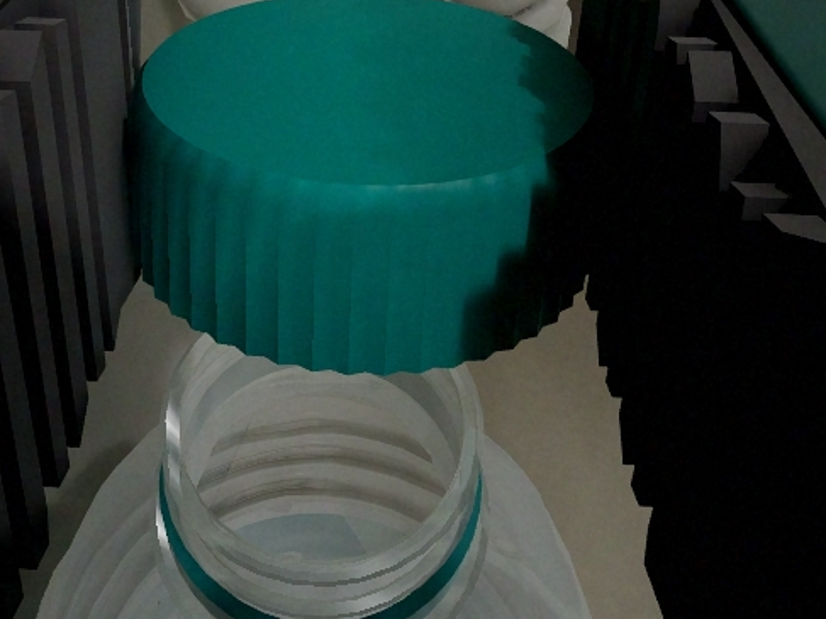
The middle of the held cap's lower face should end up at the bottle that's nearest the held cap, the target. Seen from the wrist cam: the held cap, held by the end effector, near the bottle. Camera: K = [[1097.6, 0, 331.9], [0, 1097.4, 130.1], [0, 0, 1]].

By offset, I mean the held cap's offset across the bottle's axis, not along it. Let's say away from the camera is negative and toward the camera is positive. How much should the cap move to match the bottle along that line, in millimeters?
+3 mm

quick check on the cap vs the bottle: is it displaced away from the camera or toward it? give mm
away from the camera, 3 mm

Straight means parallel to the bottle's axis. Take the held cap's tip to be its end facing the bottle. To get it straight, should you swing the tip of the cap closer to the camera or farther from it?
farther

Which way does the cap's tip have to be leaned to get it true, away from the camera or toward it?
Away
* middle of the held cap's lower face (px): (361, 226)
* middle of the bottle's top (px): (322, 415)
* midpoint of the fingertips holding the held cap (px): (364, 35)
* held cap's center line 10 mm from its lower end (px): (366, 99)
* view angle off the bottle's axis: 27 degrees
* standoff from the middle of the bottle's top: 24 mm
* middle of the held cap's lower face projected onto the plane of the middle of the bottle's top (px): (351, 388)
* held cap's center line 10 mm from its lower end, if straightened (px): (367, 132)
